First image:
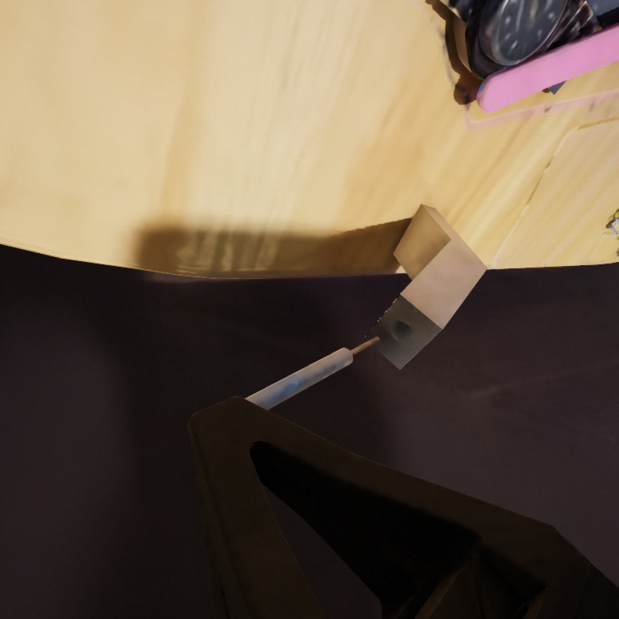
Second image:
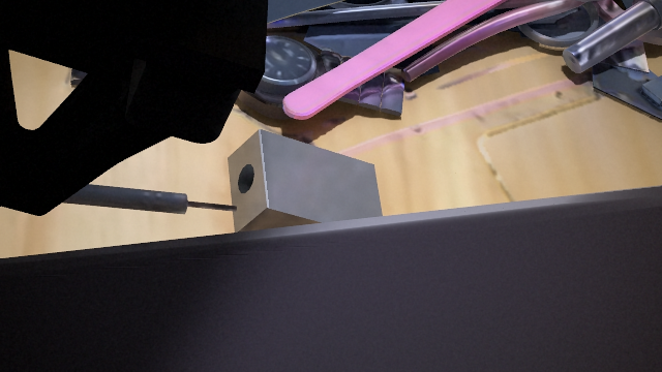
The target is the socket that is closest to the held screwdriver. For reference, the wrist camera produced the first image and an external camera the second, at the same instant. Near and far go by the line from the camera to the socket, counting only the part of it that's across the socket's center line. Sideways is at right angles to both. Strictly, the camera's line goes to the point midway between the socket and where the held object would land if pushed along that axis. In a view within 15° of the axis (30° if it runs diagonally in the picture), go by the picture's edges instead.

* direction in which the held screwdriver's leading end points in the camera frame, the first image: [0.75, -0.32, 0.58]
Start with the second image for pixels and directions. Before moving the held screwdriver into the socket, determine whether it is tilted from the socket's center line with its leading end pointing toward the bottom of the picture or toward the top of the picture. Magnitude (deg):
up, 9°
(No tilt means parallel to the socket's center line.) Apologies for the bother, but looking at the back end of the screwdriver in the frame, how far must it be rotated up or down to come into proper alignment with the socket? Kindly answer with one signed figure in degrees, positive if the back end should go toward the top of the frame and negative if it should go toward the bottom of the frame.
+9°
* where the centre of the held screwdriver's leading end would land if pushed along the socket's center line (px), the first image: (379, 336)
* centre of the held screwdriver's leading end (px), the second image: (235, 208)
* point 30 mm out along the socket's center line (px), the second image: (150, 151)
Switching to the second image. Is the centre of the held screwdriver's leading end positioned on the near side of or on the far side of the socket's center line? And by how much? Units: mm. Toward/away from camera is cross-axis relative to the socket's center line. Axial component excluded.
near side, 1.5 mm
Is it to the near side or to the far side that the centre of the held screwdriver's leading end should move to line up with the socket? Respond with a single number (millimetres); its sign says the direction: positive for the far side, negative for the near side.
1.5
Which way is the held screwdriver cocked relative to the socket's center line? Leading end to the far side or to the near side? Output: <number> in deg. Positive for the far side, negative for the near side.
-12
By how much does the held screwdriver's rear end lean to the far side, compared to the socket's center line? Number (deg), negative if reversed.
12
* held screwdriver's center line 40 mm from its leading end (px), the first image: (280, 391)
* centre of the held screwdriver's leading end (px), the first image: (377, 338)
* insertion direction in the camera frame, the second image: [0.80, 0.23, 0.56]
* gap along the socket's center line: 1.4 mm
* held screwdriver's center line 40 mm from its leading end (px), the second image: (90, 194)
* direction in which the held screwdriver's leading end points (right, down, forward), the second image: [0.92, 0.10, 0.38]
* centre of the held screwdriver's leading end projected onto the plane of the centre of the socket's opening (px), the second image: (240, 209)
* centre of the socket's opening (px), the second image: (246, 178)
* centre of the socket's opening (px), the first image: (401, 332)
